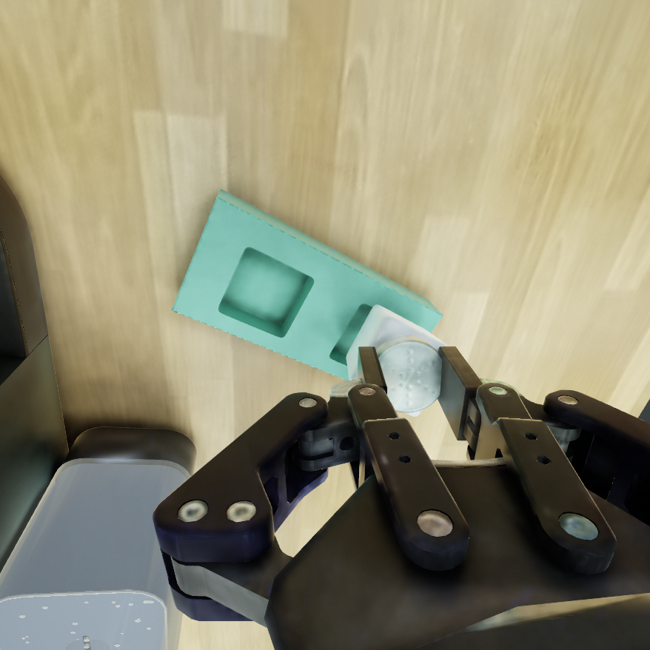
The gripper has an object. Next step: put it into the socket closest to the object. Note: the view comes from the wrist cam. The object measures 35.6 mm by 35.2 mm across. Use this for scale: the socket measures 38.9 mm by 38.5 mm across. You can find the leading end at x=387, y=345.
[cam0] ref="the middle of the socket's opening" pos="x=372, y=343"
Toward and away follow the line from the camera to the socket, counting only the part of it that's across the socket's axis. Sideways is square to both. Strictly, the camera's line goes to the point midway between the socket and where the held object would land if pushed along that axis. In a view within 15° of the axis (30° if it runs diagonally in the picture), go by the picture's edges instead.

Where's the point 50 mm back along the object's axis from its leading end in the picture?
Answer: x=402, y=368
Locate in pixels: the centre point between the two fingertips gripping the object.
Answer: x=405, y=368
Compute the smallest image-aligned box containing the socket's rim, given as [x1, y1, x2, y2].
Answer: [327, 301, 417, 380]
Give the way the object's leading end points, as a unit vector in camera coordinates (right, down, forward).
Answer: [0.01, -0.25, 0.97]
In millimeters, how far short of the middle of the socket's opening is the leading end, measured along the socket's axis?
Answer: 10.4 mm
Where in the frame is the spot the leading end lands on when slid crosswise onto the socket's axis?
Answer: x=376, y=352
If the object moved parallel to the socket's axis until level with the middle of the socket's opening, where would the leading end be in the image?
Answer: x=382, y=337
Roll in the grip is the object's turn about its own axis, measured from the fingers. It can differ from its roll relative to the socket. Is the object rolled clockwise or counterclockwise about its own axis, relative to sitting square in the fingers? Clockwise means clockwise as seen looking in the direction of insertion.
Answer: clockwise
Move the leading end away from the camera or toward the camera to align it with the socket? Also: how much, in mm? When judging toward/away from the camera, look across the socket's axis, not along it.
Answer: away, 0.4 mm
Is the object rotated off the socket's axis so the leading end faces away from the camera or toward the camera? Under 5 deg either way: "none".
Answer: away
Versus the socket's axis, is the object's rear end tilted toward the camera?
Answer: yes
